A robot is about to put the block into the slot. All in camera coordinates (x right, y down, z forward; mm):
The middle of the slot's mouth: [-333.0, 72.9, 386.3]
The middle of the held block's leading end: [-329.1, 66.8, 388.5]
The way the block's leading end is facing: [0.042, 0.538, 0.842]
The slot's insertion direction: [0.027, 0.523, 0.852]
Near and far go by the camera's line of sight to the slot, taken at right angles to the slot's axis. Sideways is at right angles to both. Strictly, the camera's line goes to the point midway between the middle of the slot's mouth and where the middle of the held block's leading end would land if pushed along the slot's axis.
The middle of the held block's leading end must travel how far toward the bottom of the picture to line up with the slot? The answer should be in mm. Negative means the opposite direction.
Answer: 7
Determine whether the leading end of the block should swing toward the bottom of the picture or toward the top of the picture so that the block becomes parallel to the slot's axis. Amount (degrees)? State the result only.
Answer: 0.6° up
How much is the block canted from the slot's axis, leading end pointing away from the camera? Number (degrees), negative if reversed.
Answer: -1.2
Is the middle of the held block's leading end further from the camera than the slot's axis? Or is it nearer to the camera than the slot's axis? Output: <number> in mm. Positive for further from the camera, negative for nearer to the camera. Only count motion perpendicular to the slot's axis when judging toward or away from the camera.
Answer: -1
